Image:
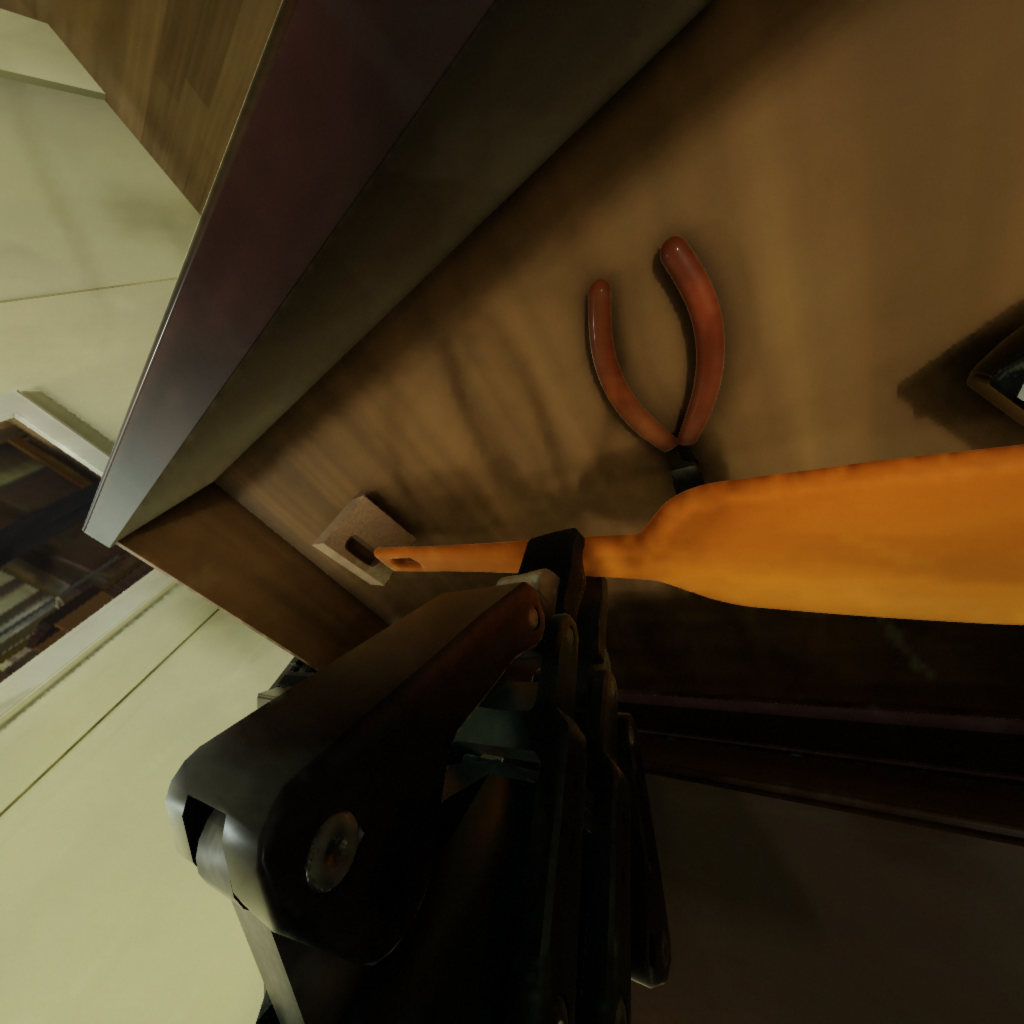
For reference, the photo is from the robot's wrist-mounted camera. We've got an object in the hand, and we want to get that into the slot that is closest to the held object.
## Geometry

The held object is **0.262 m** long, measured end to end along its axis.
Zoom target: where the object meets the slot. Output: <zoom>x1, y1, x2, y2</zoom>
<zoom>320, 480, 470, 630</zoom>
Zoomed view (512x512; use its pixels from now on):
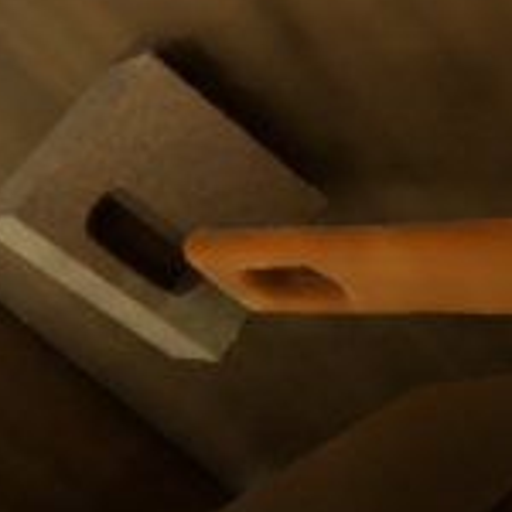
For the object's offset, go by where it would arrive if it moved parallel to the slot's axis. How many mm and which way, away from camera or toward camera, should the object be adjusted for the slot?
4.1 mm toward the camera.
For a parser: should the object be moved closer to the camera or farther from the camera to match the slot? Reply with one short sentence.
It should be moved closer to the camera.
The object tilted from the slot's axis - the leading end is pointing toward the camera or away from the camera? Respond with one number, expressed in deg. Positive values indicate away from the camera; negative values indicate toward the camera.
-3.6
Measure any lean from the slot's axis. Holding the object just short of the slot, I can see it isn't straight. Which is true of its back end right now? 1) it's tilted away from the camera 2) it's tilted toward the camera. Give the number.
1
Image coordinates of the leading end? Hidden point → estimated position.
(224, 272)
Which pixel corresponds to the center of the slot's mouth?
(149, 243)
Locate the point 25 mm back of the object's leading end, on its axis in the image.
(293, 273)
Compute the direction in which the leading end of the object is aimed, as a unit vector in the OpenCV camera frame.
[-0.77, 0.09, 0.64]
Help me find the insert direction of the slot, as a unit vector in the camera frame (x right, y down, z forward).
[-0.72, 0.11, 0.68]
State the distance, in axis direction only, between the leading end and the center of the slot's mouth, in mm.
26.4 mm
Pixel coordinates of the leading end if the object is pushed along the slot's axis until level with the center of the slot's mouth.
(168, 274)
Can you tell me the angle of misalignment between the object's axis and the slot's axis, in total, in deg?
3.8°
